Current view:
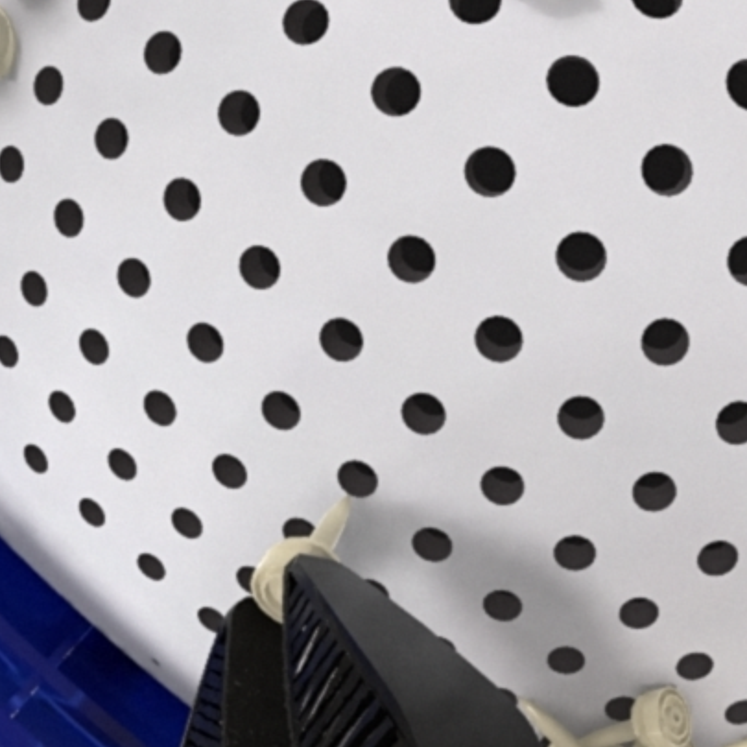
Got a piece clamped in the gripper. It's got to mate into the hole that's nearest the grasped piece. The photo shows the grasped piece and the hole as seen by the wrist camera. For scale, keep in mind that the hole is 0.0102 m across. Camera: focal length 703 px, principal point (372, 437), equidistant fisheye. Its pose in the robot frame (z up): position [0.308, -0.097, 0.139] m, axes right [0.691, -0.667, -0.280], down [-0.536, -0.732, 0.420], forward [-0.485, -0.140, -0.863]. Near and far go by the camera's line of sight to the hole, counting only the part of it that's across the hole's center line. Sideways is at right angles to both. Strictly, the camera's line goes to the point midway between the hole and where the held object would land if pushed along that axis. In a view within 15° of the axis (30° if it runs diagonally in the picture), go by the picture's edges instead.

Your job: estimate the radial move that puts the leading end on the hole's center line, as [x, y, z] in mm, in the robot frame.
[2.4, 1.3, 0.0]

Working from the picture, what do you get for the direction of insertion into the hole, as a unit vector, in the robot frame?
[0.00, 0.00, -1.00]

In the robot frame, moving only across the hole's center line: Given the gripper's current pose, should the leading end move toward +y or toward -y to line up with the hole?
+y

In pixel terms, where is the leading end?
(350, 493)

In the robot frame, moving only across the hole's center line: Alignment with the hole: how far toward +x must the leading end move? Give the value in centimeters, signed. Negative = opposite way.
+0.24

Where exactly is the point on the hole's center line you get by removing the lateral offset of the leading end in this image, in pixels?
(353, 484)

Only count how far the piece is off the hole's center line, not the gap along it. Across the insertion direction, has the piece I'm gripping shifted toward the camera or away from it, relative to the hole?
It has shifted away from the camera.

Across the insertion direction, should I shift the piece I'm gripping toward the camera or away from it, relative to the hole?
I should shift it toward the camera.

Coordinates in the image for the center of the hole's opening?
(357, 479)

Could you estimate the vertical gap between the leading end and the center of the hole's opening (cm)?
0.28 cm

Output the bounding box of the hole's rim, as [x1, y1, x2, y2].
[337, 459, 377, 497]

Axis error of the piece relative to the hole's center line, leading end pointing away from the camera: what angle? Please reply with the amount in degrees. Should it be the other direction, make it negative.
-3.1

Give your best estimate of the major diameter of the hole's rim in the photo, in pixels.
43 px

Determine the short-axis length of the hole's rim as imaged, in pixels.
35 px

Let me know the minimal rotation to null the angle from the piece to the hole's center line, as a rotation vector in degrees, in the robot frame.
[-2, 3, 0]
